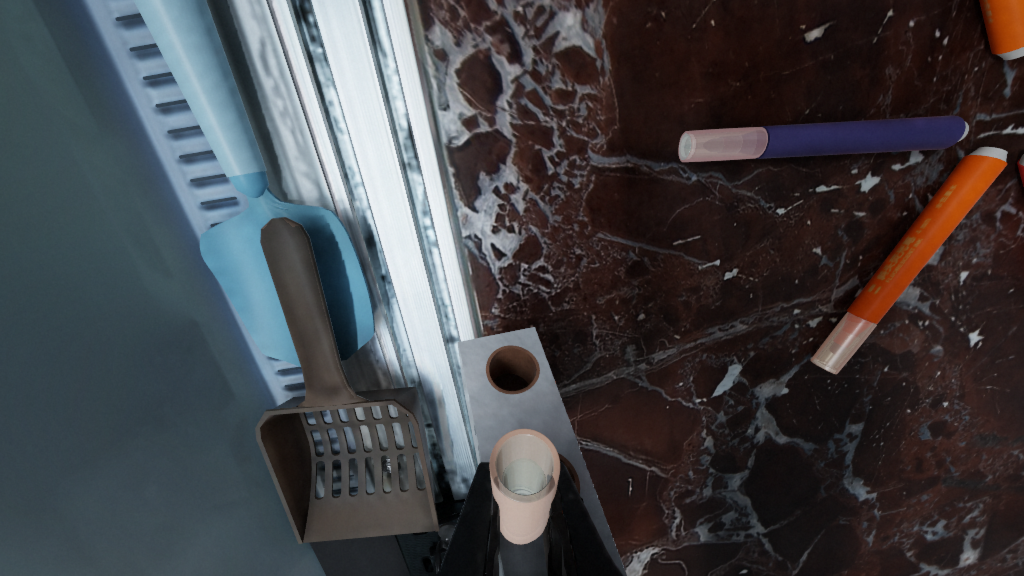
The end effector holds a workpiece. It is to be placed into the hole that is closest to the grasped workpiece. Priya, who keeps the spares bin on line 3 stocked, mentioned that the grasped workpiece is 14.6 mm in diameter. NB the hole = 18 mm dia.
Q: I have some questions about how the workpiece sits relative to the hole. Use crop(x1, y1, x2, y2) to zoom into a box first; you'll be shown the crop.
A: crop(380, 366, 590, 576)
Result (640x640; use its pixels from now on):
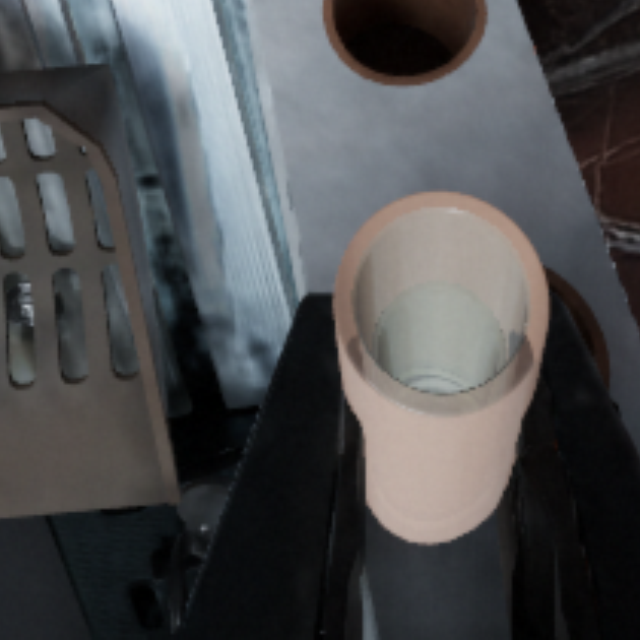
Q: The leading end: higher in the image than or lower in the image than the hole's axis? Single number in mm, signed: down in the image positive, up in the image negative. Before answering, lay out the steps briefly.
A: Leading end at (433, 448), hole at (507, 359)
Gap along the axis ≈ 9.7 mm
Pushed straight in, it lands at (426, 465)
Its miss has a component of 106.9 px down in the image
Scale that way ≈ 11.64 px/mm
Offset = 106.9 / 11.64 = 9.2 mm
So: +9.2
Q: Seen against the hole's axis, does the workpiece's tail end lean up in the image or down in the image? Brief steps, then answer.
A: Leading end at (433, 448)
30 mm back along its center line: (439, 326)
If it were straight, that would be at (463, 371)
The difference has a component of 45.2 px up in the image
At about 16.1 px/mm, that's 45.2 / 16.1 = 2.8 mm
Its tail end leans asin(2.8 / 30) = 5° that way, so its leading end points down in the image
So: Up
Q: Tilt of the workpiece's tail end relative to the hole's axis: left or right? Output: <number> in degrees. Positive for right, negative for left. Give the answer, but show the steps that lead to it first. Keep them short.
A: Leading end at (433, 448)
30 mm back along its center line: (439, 326)
If it were straight, that would be at (463, 371)
The difference has a component of 21.9 px left
At about 14.46 px/mm, that's 21.9 / 14.46 = 1.5 mm
Its tail end leans asin(1.5 / 30) = 3° that way, so its leading end points right
So: -3
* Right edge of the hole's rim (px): (596, 360)
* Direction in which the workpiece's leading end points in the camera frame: [0.01, 0.72, 0.69]
